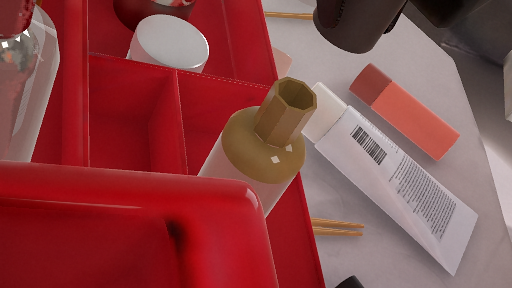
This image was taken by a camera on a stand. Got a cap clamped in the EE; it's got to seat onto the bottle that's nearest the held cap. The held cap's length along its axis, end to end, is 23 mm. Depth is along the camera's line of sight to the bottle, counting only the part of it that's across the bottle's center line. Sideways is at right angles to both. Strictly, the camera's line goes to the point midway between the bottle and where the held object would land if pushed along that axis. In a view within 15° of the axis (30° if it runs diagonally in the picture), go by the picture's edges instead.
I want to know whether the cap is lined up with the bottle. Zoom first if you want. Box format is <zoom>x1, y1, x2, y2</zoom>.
<zoom>230, 0, 430, 200</zoom>
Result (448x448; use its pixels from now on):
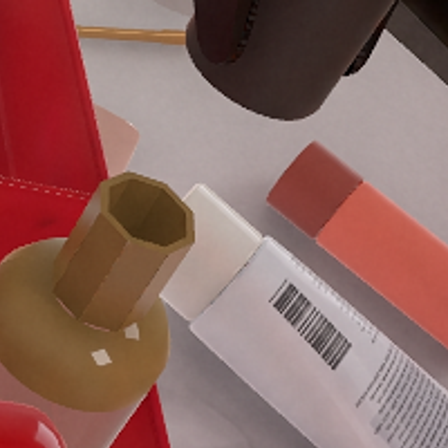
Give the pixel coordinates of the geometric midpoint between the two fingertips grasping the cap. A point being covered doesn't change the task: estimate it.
[278, 73]
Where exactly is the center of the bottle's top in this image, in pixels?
[148, 211]
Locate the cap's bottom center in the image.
[251, 69]
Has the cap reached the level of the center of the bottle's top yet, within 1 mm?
no
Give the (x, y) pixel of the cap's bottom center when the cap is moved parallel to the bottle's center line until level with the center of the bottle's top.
[142, 240]
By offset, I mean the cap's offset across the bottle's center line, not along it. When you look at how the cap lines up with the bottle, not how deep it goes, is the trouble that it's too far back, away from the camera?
No
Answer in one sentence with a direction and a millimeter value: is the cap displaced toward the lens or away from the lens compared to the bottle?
It is displaced 7 mm toward the lens.
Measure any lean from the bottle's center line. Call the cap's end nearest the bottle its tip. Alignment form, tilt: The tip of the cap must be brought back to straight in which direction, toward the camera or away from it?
The tip must be brought back 3° away from the camera.
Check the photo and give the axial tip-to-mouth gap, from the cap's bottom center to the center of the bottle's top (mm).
37 mm
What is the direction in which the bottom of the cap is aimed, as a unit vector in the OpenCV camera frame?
[-0.41, 0.64, 0.65]
